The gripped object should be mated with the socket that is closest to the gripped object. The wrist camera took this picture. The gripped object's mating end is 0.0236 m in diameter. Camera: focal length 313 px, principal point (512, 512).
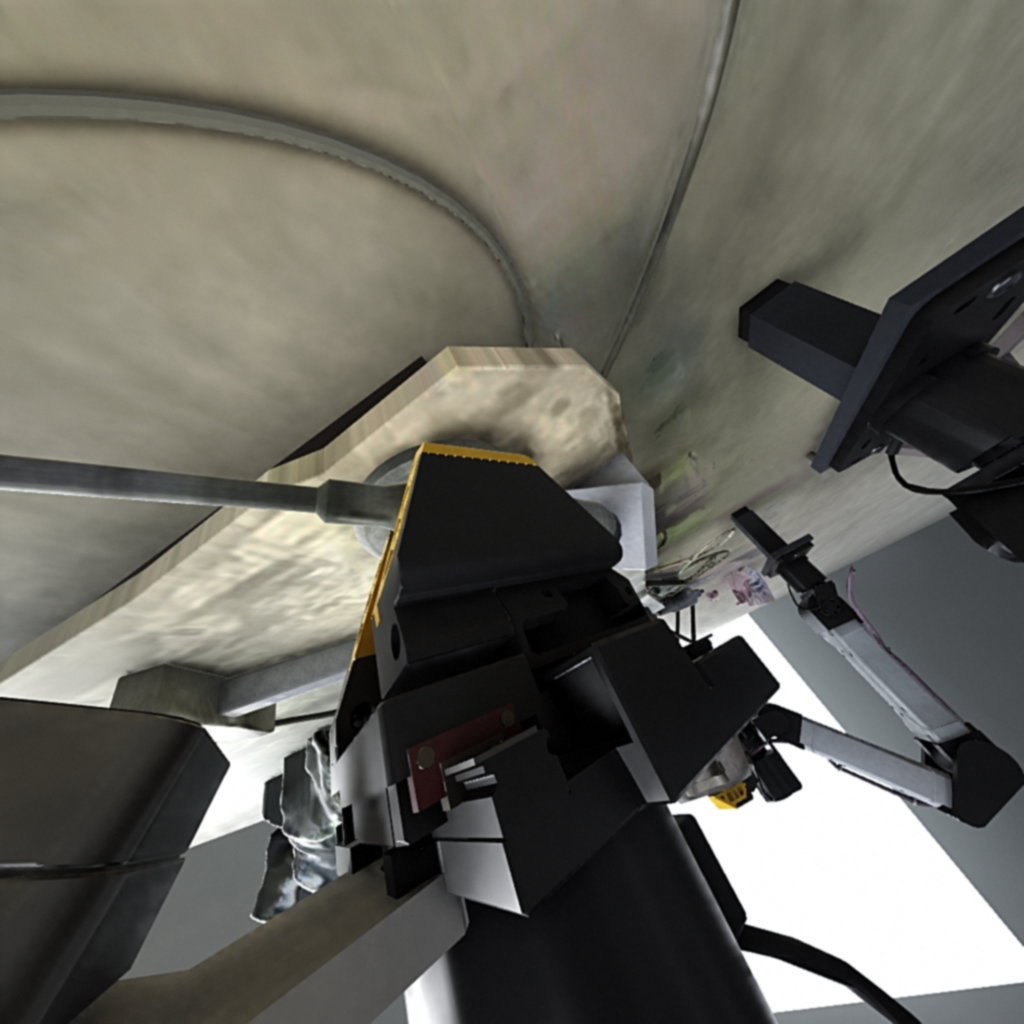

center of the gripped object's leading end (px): (602, 525)
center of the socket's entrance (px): (597, 530)
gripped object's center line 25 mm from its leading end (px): (566, 522)
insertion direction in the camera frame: [0.56, 0.06, 0.83]
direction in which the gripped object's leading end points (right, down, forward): [0.84, 0.08, 0.53]
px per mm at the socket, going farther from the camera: 1.8
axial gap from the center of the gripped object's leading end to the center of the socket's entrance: 7 mm
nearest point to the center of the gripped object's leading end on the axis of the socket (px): (592, 530)
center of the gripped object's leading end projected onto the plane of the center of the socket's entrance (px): (606, 525)
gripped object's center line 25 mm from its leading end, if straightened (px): (584, 524)
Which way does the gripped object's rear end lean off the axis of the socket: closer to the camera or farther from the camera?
farther
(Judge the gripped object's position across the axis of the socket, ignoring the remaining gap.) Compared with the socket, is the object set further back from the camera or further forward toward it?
Further forward
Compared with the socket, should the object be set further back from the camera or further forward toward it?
Further back
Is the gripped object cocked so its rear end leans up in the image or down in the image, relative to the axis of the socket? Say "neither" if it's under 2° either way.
neither
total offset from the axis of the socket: 6 mm
